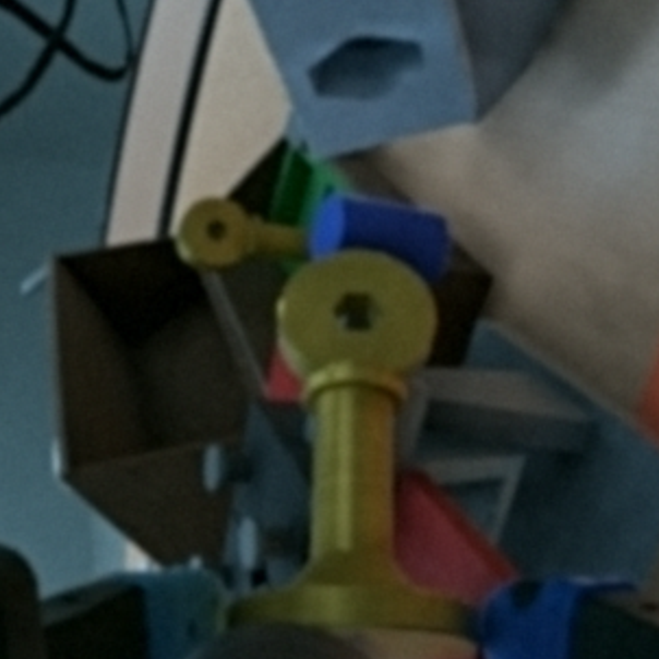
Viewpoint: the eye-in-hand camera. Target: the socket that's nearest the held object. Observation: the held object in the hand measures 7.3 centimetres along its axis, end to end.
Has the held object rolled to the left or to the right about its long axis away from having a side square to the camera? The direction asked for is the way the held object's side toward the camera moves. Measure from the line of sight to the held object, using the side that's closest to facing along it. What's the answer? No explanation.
Right
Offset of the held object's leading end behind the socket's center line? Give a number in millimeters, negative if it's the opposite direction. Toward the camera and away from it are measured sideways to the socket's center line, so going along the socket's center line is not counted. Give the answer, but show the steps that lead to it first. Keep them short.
Leading end at (358, 260), socket at (366, 68)
Gap along the axis ≈ 76.1 mm
Pushed straight in, it lands at (364, 68)
Its miss has a component of 0.1 px toward the viewer
Scale that way ≈ 3.34 px/mm
Offset = 0.1 / 3.34 = 0.0 mm
So: 0.0
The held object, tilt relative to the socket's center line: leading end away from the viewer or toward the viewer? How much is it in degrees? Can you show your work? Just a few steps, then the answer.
Leading end at (358, 260)
50 mm back along its center line: (352, 512)
If it were straight, that would be at (356, 480)
The difference has a component of 39.4 px away from the viewer
At about 3.47 px/mm, that's 39.4 / 3.47 = 11.4 mm
Its back end leans asin(11.4 / 50) = 13° that way, so its leading end points toward the viewer
So: 13° toward
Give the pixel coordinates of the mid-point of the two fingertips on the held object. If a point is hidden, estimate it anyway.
(355, 628)
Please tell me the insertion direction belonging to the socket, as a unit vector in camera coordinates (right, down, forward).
[-0.08, -0.84, 0.54]
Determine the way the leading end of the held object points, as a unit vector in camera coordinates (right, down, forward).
[-0.04, -0.94, 0.33]
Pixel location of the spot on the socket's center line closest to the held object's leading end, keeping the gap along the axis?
(361, 260)
